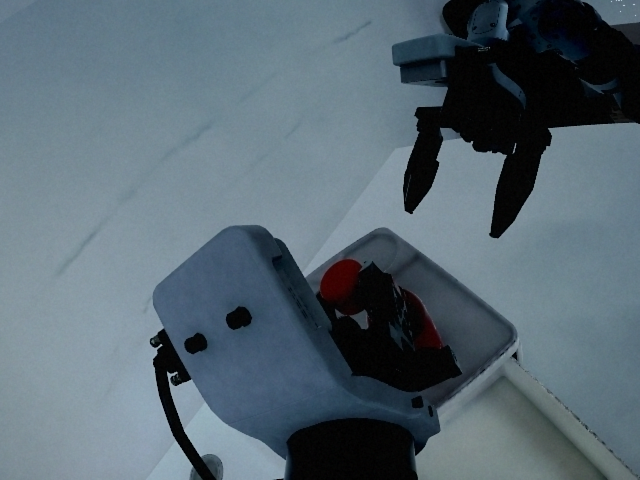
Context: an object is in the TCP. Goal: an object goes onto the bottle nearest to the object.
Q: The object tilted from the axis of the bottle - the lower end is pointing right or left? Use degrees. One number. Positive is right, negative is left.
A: +7
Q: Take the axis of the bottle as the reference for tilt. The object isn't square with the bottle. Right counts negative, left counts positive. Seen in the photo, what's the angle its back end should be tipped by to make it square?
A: -7°
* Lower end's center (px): (356, 294)
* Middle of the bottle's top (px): (376, 286)
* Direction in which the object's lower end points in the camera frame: [0.60, 0.61, 0.52]
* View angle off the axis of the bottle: 48°
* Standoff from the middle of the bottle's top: 4.1 mm
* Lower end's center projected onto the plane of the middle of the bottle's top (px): (358, 298)
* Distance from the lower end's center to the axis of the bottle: 13.7 mm
